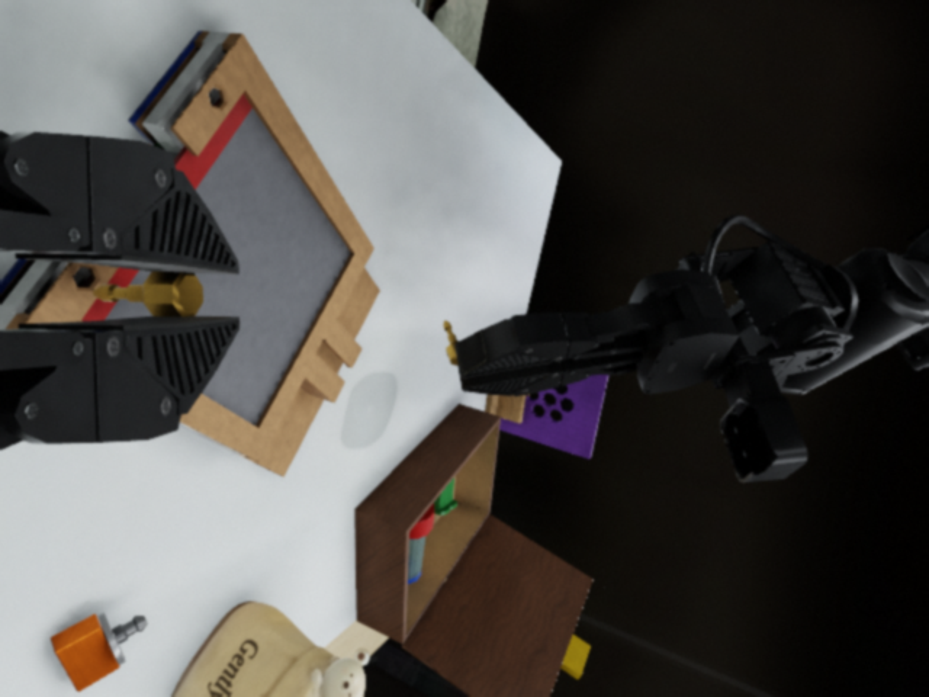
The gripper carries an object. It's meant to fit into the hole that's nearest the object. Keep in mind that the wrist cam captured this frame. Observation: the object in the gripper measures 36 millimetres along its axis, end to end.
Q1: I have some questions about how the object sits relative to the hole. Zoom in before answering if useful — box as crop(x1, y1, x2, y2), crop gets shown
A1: crop(30, 240, 190, 400)
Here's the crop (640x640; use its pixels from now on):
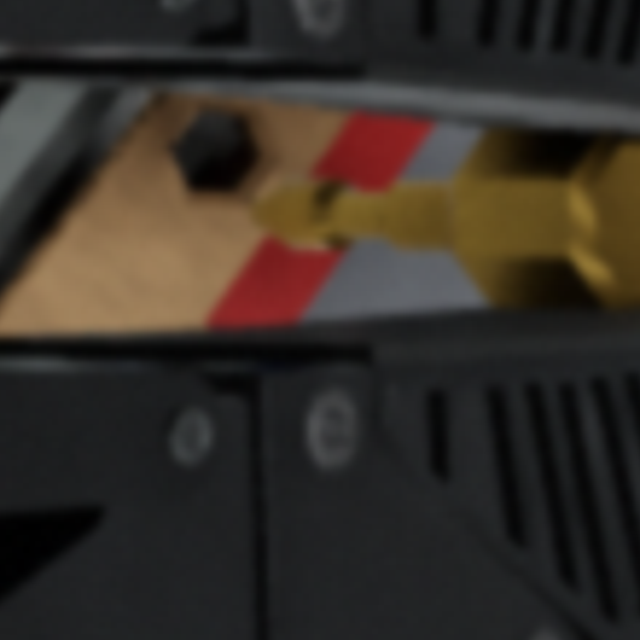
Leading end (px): (258, 213)
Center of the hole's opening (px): (224, 155)
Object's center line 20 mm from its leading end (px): (466, 217)
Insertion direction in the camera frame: [-0.90, -0.25, 0.36]
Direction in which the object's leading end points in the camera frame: [-0.98, -0.03, 0.17]
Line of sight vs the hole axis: 35.4°
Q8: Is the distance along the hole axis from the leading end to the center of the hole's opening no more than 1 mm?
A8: No
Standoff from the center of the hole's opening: 7.5 mm
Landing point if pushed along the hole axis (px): (200, 194)
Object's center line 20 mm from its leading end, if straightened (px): (420, 265)
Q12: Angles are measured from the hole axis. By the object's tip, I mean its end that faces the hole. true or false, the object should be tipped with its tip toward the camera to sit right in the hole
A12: false
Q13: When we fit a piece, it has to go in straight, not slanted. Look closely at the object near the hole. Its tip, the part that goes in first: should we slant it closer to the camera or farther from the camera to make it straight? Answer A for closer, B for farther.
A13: B
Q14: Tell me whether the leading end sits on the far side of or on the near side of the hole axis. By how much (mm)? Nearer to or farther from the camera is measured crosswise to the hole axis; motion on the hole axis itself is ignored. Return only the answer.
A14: 0.7 mm to the near side
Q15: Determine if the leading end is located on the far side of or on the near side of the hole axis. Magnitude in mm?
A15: 0.7 mm to the near side
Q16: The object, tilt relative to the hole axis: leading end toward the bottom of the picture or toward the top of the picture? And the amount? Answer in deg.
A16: 14.4° down
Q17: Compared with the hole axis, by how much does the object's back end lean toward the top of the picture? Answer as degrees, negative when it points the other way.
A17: 14.4
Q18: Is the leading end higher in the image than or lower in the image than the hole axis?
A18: Lower
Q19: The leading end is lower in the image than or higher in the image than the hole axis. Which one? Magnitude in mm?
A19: 3.8 mm lower
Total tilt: 17.3°
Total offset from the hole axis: 3.9 mm
